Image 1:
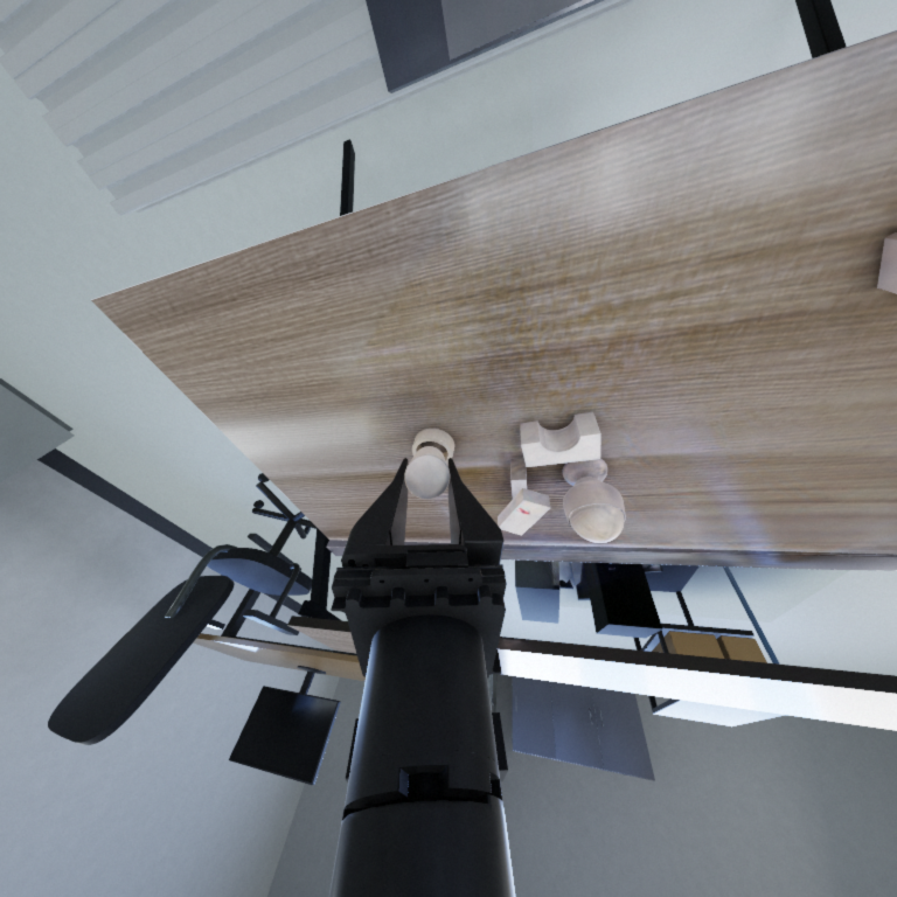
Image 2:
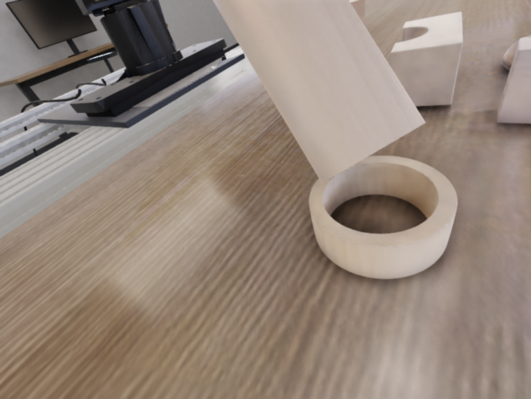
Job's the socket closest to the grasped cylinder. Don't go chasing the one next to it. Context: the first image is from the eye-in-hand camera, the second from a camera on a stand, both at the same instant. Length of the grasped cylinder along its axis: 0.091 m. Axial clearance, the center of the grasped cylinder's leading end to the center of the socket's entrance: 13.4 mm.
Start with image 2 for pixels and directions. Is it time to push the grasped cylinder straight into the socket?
Not yet. Swing the grasped cylinder's back end 29° to the right and 33° nearer to the camera, pivoting on its leading end. Move the grasped cylinder 1.7 mm to the right and 0.7 mm nearer to the camera. Then slide it straight in.
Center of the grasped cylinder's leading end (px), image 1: [429, 461]
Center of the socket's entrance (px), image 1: [432, 453]
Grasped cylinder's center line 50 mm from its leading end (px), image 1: [428, 468]
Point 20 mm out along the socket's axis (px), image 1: [428, 468]
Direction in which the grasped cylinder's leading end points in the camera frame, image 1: [-0.06, -0.07, 1.00]
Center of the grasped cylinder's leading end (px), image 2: [369, 155]
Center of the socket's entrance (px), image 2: [375, 192]
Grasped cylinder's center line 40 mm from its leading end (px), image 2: [297, 37]
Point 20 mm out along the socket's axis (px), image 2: [376, 135]
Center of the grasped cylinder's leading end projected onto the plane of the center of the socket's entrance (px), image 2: [369, 191]
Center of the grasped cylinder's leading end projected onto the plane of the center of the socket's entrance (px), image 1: [431, 452]
